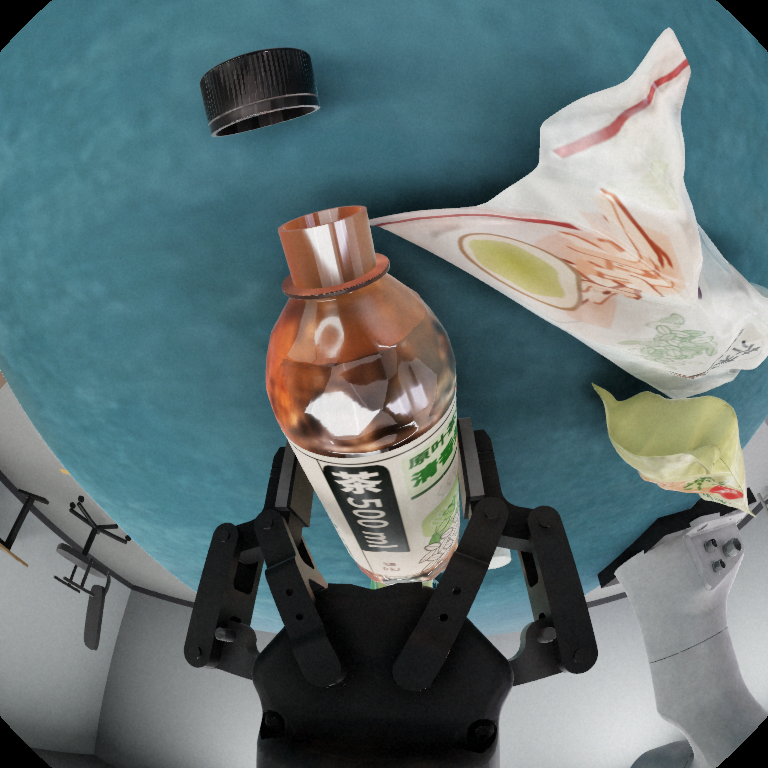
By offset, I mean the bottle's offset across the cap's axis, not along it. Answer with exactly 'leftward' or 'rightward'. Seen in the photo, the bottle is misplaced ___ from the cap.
rightward
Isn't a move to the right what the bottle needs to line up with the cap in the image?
No
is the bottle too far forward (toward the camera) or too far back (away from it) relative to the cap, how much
too far forward, 4 mm
